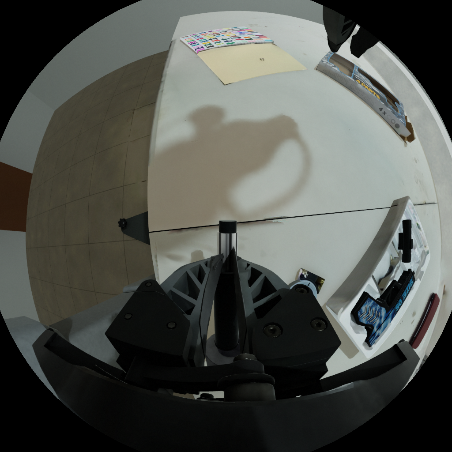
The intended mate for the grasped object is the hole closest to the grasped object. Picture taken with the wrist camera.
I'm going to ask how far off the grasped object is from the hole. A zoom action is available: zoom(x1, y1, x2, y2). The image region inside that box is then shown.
zoom(170, 280, 290, 400)
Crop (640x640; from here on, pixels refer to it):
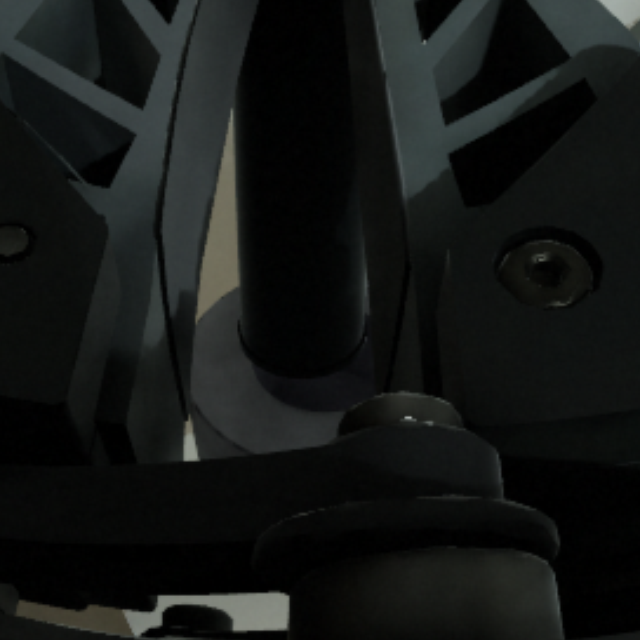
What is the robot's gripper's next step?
Tilt the grasped object's back end 2° closer to the camera, pivoting on its leading end. Shift the grasped object 4 mm right and 3 mm farther from the camera. Then guide it straight in.
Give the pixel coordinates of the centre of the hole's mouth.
(326,356)
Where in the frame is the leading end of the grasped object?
(302,334)
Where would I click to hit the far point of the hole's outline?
(324,305)
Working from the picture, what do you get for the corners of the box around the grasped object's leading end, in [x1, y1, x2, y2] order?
[237, 293, 366, 380]
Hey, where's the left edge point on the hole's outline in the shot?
(251,356)
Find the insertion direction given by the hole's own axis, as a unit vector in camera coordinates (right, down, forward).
[0.02, 0.99, 0.17]
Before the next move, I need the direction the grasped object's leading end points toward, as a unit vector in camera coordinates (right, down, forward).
[-0.01, 0.99, 0.13]
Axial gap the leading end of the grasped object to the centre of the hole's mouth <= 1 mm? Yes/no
No
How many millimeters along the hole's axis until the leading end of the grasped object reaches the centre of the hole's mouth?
10 mm
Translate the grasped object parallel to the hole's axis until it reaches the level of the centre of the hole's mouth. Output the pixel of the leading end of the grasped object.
(303,366)
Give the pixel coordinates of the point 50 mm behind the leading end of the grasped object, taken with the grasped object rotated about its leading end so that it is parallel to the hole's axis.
(296,128)
